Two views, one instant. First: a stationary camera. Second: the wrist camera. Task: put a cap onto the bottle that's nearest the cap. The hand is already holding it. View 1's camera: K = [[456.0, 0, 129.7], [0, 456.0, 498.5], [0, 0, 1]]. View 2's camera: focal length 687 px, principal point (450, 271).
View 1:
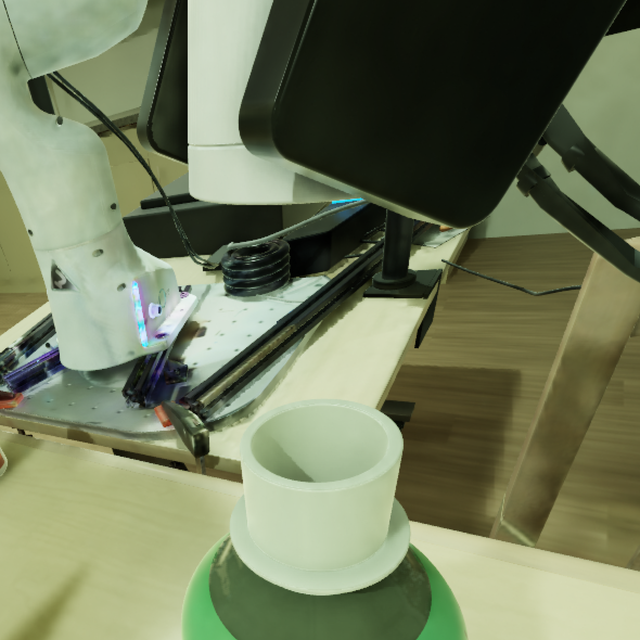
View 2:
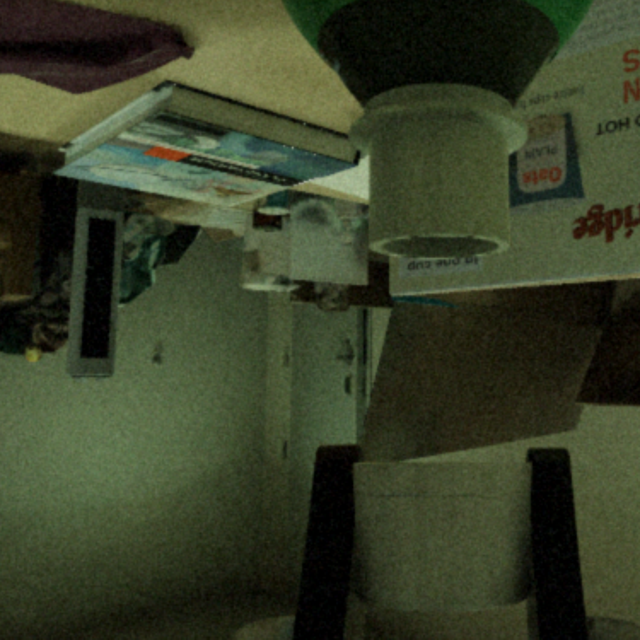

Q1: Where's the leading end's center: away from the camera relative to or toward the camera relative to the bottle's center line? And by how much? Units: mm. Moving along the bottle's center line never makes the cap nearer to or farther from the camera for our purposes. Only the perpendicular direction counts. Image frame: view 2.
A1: 0.0 mm
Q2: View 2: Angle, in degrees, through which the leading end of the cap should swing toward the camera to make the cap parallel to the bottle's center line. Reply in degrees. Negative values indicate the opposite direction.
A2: 7
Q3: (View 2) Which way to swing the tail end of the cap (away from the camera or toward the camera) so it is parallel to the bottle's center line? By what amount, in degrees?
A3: away, 7 degrees
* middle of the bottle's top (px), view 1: (316, 439)
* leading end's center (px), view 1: (325, 177)
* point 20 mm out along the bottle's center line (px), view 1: (320, 323)
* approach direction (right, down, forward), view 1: [0.24, 0.72, 0.65]
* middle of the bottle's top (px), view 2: (439, 248)
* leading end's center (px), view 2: (443, 462)
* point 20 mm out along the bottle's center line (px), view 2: (440, 360)
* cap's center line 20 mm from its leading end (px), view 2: (442, 588)
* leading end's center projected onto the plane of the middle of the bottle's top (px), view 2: (440, 248)
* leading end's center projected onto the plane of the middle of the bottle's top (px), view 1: (317, 440)
